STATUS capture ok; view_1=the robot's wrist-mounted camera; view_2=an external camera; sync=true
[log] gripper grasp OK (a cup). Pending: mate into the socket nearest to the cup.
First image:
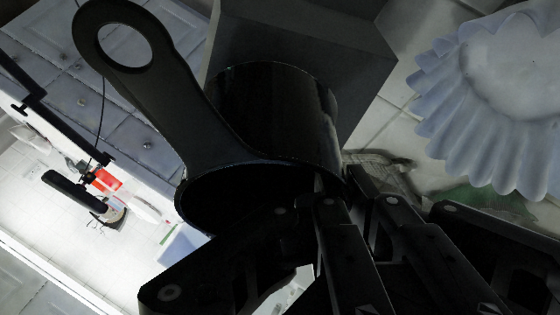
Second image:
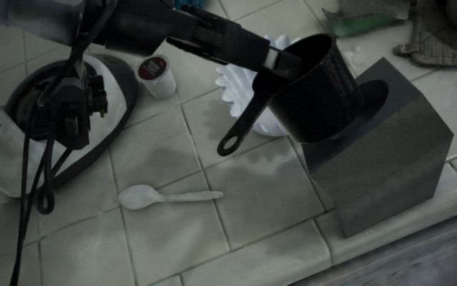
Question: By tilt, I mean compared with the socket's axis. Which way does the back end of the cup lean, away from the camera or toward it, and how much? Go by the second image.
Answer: Toward the camera, 5 degrees.
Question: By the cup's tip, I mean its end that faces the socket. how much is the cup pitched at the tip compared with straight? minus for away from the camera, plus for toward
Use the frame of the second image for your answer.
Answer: -5°
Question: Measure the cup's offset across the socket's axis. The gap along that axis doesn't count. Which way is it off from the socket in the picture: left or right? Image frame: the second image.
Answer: Left
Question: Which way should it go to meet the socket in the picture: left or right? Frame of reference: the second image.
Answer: Right
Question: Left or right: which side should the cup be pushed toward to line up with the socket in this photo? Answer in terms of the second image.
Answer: right
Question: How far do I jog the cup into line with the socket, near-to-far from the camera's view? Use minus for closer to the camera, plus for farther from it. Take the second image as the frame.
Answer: +15.9 mm
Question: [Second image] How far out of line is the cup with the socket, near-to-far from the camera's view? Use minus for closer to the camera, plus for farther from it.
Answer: -15.9 mm
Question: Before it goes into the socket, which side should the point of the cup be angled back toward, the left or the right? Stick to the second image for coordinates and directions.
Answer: It should be angled back toward the right.
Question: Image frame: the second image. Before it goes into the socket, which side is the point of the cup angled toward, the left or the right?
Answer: It's angled toward the left.
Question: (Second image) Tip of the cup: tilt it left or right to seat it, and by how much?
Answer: Right by 8°
